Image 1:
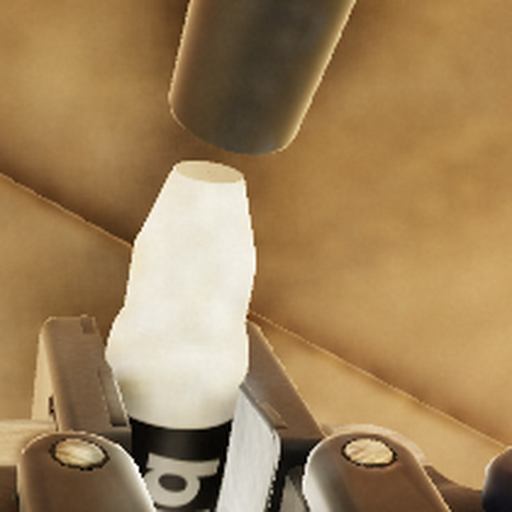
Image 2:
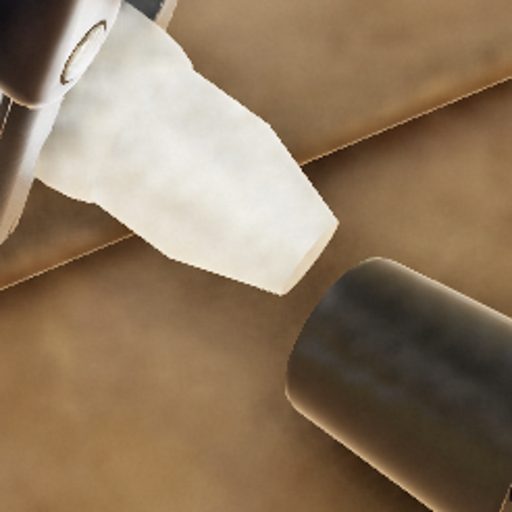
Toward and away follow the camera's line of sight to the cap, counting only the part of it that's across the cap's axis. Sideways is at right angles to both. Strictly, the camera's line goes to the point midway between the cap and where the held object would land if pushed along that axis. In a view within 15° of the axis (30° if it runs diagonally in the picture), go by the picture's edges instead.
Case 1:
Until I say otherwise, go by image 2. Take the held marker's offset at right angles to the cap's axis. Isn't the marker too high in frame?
Yes
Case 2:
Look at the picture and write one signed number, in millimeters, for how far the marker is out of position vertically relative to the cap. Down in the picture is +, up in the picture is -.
-4.2 mm
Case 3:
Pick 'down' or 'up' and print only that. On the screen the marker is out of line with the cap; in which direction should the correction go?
down
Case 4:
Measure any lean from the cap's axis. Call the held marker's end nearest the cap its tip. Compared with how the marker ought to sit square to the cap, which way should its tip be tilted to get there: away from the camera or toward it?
Toward it
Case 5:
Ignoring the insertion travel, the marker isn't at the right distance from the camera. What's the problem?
It's too close to the camera.
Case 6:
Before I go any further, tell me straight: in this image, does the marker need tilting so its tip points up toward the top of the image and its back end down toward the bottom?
Yes
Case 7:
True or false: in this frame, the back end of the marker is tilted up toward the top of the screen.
True
